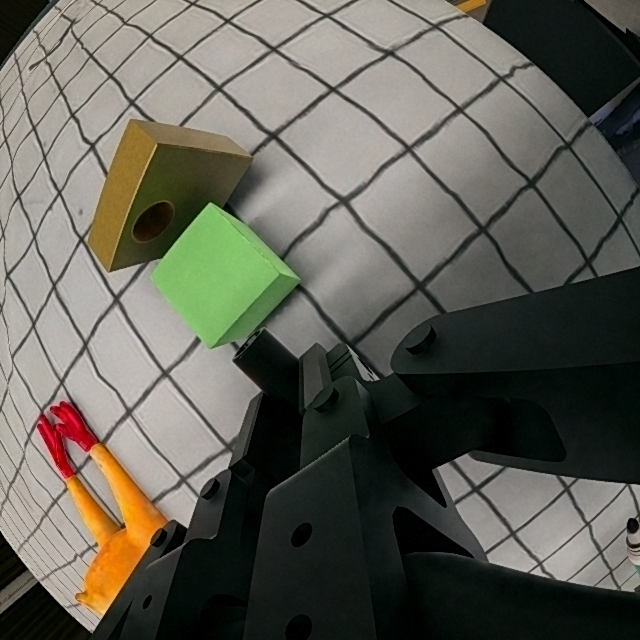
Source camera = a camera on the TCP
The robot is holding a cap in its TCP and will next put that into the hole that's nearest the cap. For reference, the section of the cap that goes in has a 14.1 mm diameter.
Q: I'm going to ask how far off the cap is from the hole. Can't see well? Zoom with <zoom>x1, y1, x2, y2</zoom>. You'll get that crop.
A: <zoom>60, 120, 340, 400</zoom>
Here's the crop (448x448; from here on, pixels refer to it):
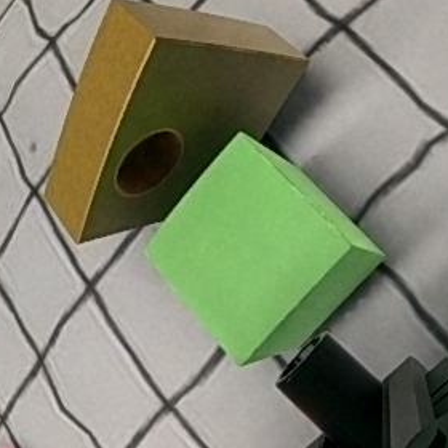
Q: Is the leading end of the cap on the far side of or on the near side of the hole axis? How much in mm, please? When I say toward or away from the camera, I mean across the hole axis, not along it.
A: 4.5 mm to the near side
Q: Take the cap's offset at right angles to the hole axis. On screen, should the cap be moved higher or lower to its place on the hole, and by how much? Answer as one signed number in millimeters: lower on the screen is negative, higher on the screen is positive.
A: +3.9 mm
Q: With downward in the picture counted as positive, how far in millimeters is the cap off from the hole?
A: +3.9 mm
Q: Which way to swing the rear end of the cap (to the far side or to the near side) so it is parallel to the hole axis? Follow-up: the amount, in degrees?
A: 15.4° to the near side
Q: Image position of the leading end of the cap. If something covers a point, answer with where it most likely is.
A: (300, 357)
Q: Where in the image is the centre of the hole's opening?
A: (149, 163)
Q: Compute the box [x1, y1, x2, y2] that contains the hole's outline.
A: [117, 131, 181, 194]
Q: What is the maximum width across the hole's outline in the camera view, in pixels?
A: 79
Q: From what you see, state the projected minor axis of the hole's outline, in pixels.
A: 44
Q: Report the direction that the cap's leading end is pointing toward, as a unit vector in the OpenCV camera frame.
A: [-0.67, -0.70, -0.23]
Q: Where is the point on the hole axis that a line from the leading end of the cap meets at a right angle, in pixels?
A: (317, 344)
